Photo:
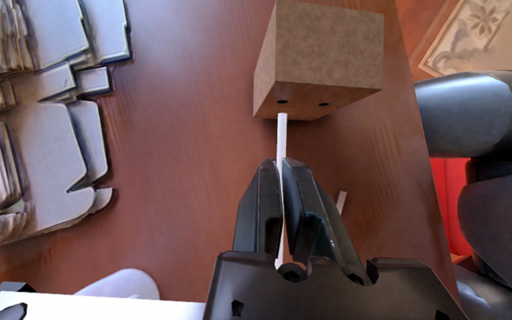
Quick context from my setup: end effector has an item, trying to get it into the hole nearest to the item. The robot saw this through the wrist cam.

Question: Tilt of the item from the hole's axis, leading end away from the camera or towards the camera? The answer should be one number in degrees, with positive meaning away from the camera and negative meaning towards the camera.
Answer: -4

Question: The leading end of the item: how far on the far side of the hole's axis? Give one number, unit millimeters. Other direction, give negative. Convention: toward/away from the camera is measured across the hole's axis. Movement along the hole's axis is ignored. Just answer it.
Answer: +0.2
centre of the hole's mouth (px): (282, 101)
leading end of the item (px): (282, 113)
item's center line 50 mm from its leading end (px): (280, 197)
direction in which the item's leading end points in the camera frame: [0.01, -1.00, -0.09]
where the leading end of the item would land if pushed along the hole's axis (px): (282, 102)
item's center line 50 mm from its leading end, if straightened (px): (280, 199)
